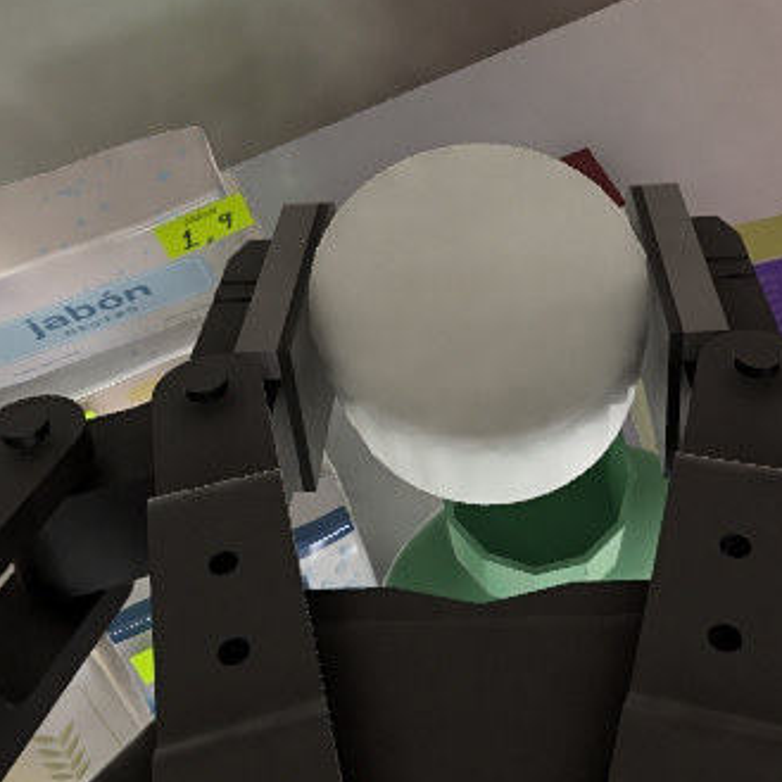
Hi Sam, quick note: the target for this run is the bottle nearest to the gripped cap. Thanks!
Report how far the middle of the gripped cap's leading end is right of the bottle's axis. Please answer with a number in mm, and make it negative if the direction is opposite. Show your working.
Lower end at (487, 364), bottle at (535, 474)
Gap along the axis ≈ 52.5 mm
Pushed straight on, it lands at (498, 475)
Its miss has a component of 37.3 px left
Scale that way ≈ 5.29 px/mm
Offset = 37.3 / 5.29 = 7.1 mm
Answer: -7.1
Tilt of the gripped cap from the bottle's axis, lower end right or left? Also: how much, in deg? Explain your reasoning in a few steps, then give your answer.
Lower end at (487, 364)
30 mm back along its center line: (479, 294)
If it were straight, that would be at (477, 268)
The difference has a component of 1.1 px right
At about 8.04 px/mm, that's 1.1 / 8.04 = 0.1 mm
Its top leans asin(0.1 / 30) = 0° that way
Answer: 0°
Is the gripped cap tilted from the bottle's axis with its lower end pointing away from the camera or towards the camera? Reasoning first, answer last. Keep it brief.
Lower end at (487, 364)
30 mm back along its center line: (479, 294)
If it were straight, that would be at (477, 268)
The difference has a component of 25.3 px towards the camera
At about 7.11 px/mm, that's 25.3 / 7.11 = 3.6 mm
Its top leans asin(3.6 / 30) = 7° that way, so its lower end points away from the camera
Answer: away
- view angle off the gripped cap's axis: 17°
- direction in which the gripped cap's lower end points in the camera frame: [0.08, 0.41, 0.91]
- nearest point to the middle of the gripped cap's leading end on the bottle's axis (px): (534, 362)
